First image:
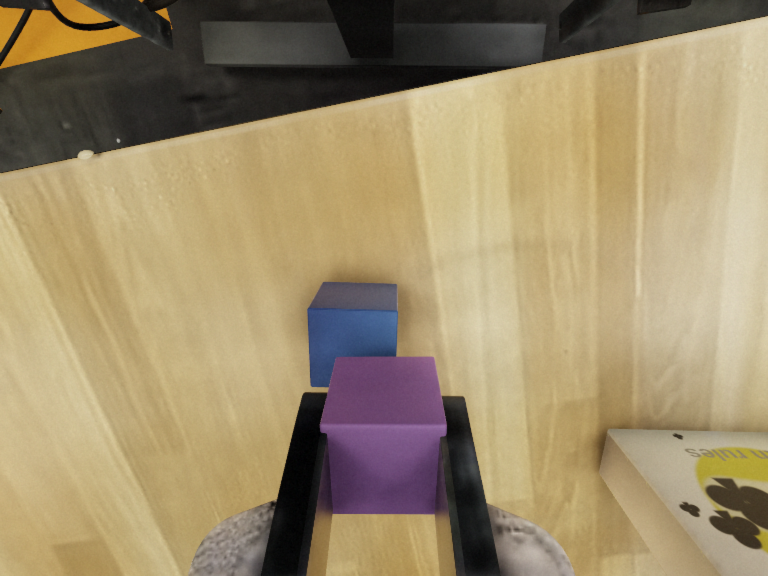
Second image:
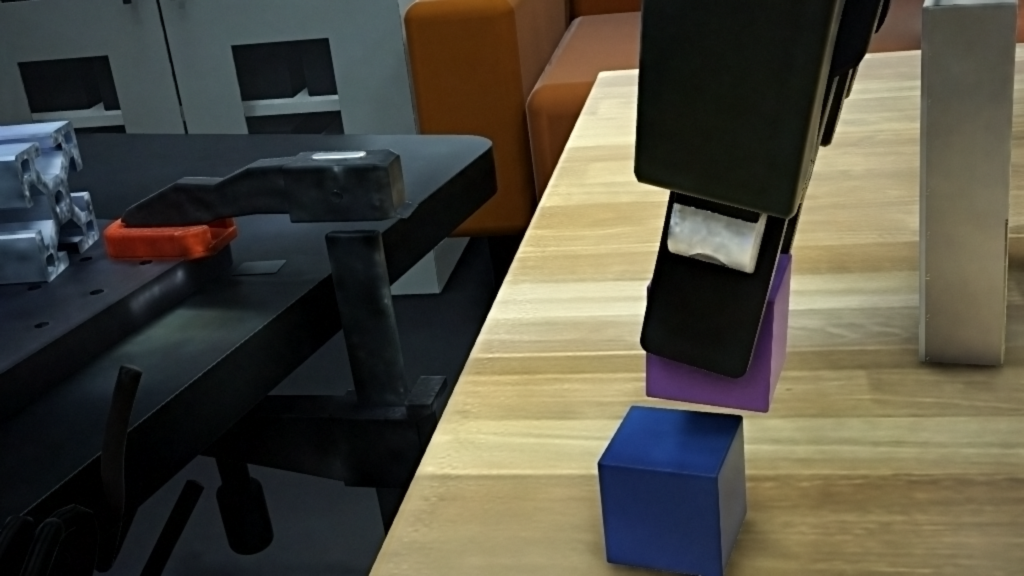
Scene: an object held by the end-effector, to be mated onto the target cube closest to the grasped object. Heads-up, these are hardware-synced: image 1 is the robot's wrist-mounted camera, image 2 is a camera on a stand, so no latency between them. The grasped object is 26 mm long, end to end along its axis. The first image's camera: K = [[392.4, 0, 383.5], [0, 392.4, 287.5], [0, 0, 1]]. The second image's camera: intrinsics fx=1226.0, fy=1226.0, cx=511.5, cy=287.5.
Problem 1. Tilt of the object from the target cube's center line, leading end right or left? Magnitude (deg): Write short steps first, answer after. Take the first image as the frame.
Leading end at (385, 395)
20 mm back along its center line: (384, 453)
If it were straight, that would be at (383, 447)
The difference has a component of 1.4 px right
At about 4.48 px/mm, that's 1.4 / 4.48 = 0.3 mm
Its back end leans asin(0.3 / 20) = 1° that way, so its leading end points left
=> 1° left
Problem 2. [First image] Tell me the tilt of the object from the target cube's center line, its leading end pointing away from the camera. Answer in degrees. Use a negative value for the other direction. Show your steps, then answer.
If it were straight, the object would be seen about 34° from end-on
It's seen about 38° from end-on
Its back end leans 38 - 34 = 4° away from the camera, so its leading end points toward the camera
=> -4
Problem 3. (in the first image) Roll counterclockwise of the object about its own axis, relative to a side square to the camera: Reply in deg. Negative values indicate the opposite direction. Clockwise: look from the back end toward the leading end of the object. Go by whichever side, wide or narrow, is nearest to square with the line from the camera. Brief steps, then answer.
Across its leading end, its midline runs from (338, 395) to (432, 395)
Square to the camera, that would run from (338, 394) to (432, 397)
So it's rolled about 2° counterclockwise
=> 2
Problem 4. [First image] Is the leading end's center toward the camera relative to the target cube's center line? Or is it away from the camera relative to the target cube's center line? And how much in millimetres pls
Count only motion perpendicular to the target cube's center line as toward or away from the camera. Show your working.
The first image: leading end at (385, 395), target cube at (352, 350)
The second image: leading end at (717, 377), target cube at (671, 437)
Let g be the gap along the axis, d the offset away from the first image's camera, and s the offset to the right in the first image
s ≈ 10.7 mm
In the first image it looks 9.9 mm out along the axis: 0.47 g + 0.88 d - 0.09 s = 9.9
In the second image it looks 12.2 mm out along the axis: 0.87 g - 0.19 d + 0.46 s = 12.2
Solving: g = 9.9 mm, d = 7.1 mm
=> 7.1 mm away
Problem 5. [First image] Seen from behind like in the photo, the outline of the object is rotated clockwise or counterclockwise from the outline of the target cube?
counterclockwise
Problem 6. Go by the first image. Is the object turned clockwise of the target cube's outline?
No.
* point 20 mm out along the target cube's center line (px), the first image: (344, 389)
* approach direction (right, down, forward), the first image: [0.02, -0.31, 0.95]
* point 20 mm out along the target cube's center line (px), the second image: (665, 353)
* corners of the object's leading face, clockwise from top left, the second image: (672, 345), (786, 359), (768, 414), (644, 397)
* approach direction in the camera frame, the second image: [0.11, 0.92, 0.38]
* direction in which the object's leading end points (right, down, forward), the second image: [0.04, 0.91, 0.40]
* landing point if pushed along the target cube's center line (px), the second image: (719, 418)
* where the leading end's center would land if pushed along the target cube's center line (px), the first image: (386, 376)
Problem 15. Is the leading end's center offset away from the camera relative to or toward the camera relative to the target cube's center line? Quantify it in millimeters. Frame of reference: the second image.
7.5 mm away
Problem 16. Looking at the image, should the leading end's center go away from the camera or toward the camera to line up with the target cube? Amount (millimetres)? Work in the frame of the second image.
7.5 mm toward
